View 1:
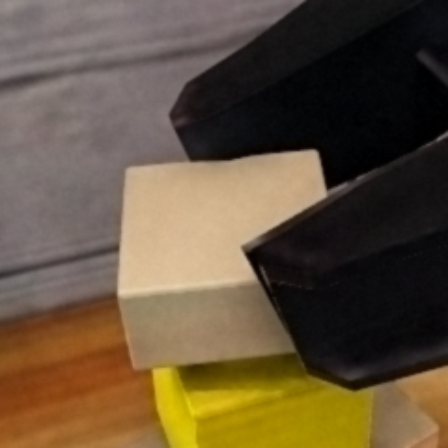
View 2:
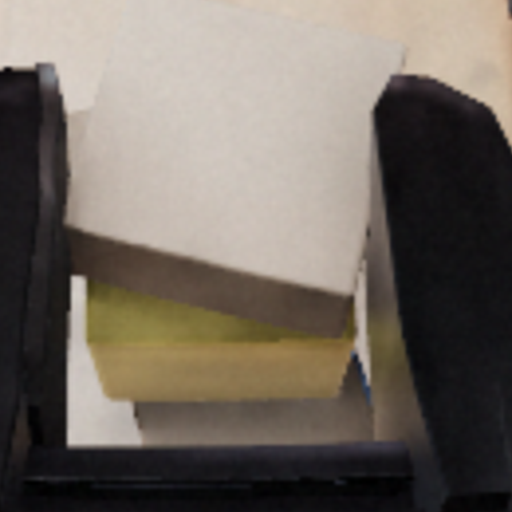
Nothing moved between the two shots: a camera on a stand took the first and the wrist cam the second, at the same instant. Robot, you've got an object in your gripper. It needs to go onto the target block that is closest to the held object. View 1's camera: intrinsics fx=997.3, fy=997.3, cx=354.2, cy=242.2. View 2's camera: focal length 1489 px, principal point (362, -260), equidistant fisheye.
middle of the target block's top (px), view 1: (254, 322)
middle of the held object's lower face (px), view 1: (235, 291)
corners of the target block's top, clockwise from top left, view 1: (139, 283), (305, 245), (378, 363), (191, 415)
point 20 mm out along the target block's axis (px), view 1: (251, 215)
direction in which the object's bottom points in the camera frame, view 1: [0.02, 0.79, 0.62]
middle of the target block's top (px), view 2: (218, 224)
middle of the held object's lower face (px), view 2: (233, 188)
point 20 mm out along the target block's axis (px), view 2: (218, 156)
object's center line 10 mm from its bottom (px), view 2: (236, 148)
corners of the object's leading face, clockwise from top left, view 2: (137, 44), (393, 103), (341, 343), (62, 275)
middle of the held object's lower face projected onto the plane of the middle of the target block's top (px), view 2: (233, 205)
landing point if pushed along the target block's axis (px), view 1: (237, 318)

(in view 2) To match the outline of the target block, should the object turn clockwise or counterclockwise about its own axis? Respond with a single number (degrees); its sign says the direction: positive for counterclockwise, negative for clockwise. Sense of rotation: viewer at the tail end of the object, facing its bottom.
15

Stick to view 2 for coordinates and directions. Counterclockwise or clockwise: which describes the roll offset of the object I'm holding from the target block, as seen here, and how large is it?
Clockwise, 15°.

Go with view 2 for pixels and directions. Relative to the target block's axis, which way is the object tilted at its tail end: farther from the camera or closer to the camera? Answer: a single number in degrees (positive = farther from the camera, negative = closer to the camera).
3

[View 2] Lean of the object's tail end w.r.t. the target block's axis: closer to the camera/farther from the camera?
farther

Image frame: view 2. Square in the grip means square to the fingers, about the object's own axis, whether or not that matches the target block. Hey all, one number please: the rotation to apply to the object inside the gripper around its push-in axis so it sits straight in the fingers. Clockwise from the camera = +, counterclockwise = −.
-14°

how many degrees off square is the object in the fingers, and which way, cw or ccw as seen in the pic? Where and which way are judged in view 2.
14° cw

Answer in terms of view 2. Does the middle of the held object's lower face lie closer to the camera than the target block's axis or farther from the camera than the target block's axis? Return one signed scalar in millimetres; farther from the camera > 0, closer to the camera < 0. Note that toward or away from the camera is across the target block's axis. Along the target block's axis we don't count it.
2.2

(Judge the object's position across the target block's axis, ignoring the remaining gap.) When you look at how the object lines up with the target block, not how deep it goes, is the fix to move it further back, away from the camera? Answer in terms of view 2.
No

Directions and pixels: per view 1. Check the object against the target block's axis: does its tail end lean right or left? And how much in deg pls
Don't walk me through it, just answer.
left, 3°
